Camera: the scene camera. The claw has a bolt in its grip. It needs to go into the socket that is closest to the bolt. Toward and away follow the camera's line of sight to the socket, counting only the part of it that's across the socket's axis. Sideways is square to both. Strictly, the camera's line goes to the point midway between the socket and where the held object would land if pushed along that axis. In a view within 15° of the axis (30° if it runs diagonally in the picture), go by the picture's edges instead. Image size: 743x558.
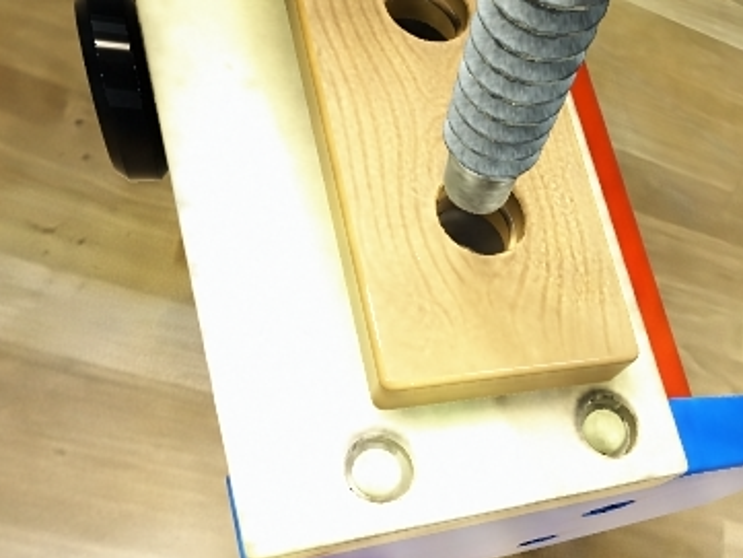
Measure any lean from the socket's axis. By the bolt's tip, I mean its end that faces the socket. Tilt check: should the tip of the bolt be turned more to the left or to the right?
left
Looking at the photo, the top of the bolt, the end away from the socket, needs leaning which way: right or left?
right
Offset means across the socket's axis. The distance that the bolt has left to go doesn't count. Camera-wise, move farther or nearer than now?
Farther
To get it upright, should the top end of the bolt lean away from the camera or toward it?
toward
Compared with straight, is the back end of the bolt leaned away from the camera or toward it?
Away from the camera
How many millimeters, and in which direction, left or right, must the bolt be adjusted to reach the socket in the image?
2 mm, right
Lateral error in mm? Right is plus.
-2 mm
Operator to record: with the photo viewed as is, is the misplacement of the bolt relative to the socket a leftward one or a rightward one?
Leftward
